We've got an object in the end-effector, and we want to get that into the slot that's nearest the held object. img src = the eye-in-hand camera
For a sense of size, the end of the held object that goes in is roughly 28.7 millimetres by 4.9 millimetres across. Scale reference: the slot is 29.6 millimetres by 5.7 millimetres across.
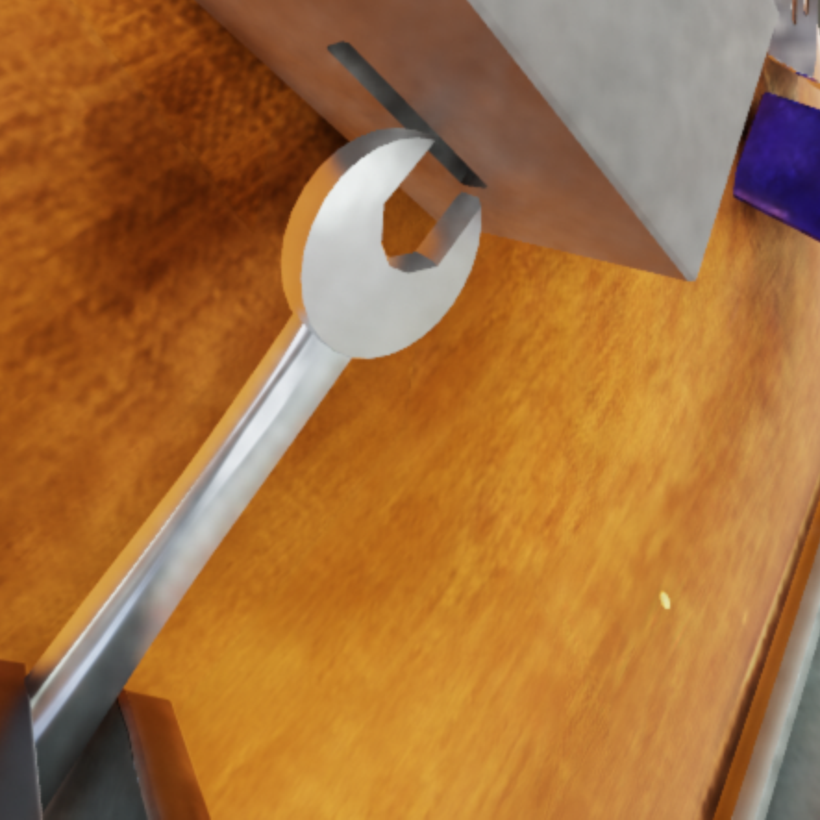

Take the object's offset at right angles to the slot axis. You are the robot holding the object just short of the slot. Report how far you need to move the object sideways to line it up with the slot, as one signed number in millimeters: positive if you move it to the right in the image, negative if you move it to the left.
-6.9 mm
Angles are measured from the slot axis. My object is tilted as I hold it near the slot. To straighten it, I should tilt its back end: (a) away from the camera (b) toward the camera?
b
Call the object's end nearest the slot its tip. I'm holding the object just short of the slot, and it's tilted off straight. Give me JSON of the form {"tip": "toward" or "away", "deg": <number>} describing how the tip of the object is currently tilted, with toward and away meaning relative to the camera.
{"tip": "toward", "deg": 4}
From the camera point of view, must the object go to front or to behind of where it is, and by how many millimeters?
To front, 3.0 mm
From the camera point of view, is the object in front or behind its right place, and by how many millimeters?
Behind, 3.0 mm
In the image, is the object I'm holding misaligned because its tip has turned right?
Yes
